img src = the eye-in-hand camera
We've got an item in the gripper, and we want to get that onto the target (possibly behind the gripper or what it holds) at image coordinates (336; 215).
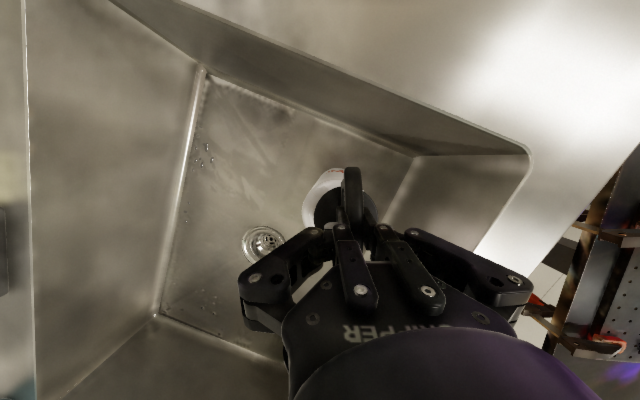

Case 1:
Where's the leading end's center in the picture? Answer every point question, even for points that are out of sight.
[343, 217]
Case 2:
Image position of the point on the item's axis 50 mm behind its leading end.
[351, 219]
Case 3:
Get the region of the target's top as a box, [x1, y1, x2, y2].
[302, 182, 370, 245]
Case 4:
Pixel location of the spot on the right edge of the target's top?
[370, 214]
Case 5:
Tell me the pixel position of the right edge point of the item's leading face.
[373, 216]
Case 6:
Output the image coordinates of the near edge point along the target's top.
[335, 182]
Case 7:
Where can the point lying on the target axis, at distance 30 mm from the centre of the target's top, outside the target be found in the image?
[336, 224]
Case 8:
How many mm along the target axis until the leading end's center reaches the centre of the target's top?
Hard to tell at this size: roughly 0 to 25 mm. A closer look would help.
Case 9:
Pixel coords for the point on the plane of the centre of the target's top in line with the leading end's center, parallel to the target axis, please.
[342, 211]
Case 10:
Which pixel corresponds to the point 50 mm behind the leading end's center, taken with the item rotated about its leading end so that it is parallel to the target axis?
[344, 235]
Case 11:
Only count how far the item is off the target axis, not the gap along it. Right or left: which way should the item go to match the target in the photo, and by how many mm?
Left, 8.4 mm
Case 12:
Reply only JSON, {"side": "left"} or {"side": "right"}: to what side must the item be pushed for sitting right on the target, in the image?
{"side": "left"}
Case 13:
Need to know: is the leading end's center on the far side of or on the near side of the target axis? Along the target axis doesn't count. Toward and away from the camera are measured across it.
near side
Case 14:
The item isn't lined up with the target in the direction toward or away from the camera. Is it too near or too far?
Too near
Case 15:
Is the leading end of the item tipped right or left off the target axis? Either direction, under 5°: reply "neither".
left
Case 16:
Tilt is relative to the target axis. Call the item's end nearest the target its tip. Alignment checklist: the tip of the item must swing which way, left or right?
right
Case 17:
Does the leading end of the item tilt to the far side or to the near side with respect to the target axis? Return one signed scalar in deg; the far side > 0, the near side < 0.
17
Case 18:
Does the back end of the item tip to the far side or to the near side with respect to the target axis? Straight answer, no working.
near side
